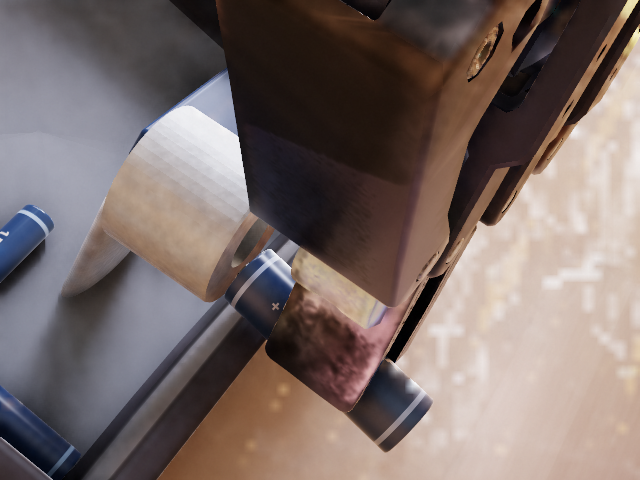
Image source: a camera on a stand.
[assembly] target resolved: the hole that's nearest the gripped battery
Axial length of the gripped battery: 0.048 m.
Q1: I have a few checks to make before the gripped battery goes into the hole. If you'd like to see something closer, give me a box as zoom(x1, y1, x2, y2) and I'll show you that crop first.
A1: zoom(90, 120, 450, 480)
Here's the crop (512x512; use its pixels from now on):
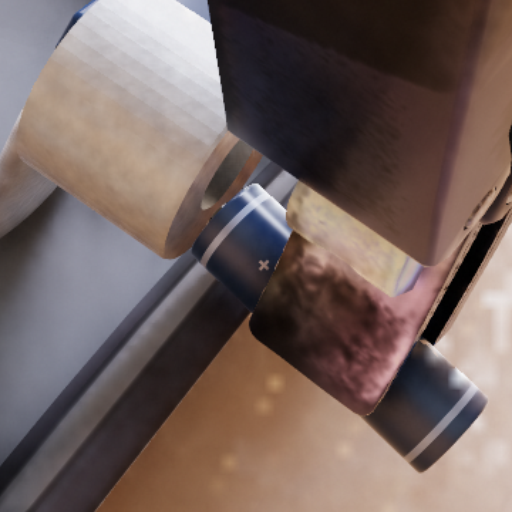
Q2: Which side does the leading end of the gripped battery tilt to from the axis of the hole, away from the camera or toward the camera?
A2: away
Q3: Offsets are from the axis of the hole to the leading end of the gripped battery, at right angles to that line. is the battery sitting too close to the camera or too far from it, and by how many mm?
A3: too close to the camera, 5 mm
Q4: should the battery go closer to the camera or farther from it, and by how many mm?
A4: farther from the camera, 5 mm
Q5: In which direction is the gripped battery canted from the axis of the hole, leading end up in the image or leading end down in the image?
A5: up
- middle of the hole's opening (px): (230, 169)
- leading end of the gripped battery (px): (218, 213)
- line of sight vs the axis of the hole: 78 degrees
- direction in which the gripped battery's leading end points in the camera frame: [-0.73, -0.66, 0.18]
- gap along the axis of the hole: 3 mm
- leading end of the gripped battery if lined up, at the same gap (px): (248, 181)
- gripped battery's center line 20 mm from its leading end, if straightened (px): (327, 288)
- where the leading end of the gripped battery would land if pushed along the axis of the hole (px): (199, 200)
